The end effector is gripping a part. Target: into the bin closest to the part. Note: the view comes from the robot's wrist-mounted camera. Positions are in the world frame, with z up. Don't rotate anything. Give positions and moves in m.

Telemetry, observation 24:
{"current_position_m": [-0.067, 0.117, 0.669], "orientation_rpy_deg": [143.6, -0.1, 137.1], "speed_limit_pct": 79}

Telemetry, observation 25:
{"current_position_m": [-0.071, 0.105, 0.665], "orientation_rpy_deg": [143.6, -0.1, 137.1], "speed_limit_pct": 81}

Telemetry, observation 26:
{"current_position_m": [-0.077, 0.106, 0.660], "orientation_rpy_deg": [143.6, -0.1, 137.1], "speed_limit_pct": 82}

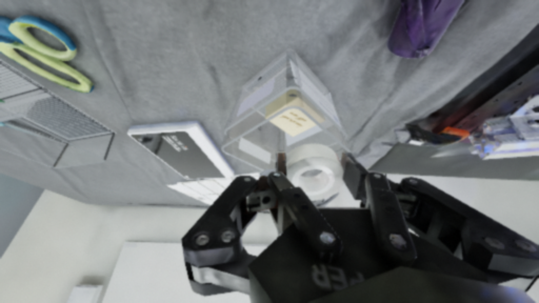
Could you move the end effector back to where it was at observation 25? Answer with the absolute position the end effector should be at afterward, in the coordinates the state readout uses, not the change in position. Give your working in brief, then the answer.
Now at [-0.077, 0.106, 0.660]
Move by [0.006, -0.001, 0.005]
x: -0.077 + 0.006 = -0.071
y: 0.106 - 0.001 = 0.105
z: 0.660 + 0.005 = 0.665
So: [-0.071, 0.105, 0.665]
